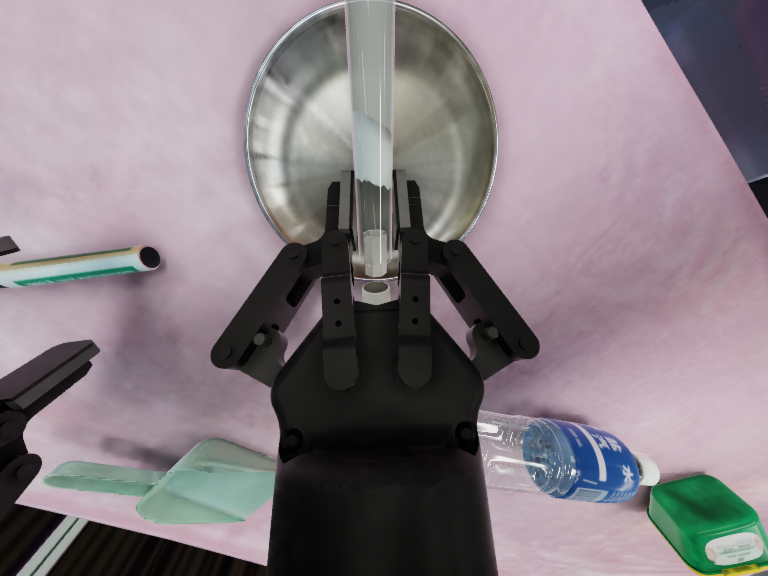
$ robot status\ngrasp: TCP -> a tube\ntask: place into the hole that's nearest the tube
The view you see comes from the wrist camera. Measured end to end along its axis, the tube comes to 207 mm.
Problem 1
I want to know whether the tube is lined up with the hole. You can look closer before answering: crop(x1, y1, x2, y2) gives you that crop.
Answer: crop(340, 190, 450, 300)
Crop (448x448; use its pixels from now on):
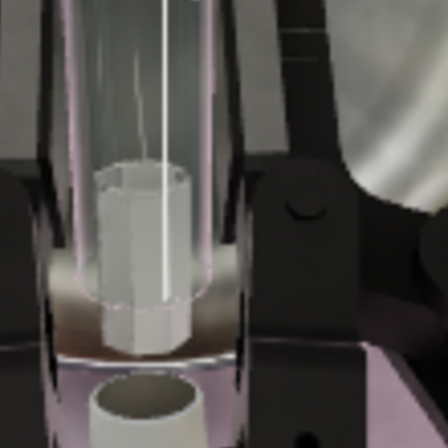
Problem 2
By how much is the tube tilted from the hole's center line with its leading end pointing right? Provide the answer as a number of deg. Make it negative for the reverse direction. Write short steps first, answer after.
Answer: Leading end at [145, 333]
30 mm back along its center line: [141, 151]
If it were straight, that would be at [135, 146]
The difference has a component of 5.7 px right
At about 6.86 px/mm, that's 5.7 / 6.86 = 0.8 mm
Its tail end leans asin(0.8 / 30) = 2° that way, so its leading end points left
Answer: -2
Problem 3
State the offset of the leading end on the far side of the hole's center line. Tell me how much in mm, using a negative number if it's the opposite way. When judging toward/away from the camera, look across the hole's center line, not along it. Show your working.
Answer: Leading end at [145, 333], hole at [146, 395]
Gap along the axis ≈ 7.7 mm
Pushed straight in, it lands at [147, 376]
Its miss has a component of 19.0 px away from the camera
Scale that way ≈ 2.8 px/mm
Offset = 19.0 / 2.8 = 6.8 mm
Answer: 6.8
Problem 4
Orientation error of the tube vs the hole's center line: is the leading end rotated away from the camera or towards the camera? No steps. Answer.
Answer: Away
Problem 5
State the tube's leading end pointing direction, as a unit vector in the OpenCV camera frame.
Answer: [0.00, 0.84, 0.54]
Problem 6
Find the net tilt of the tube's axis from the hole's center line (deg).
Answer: 6
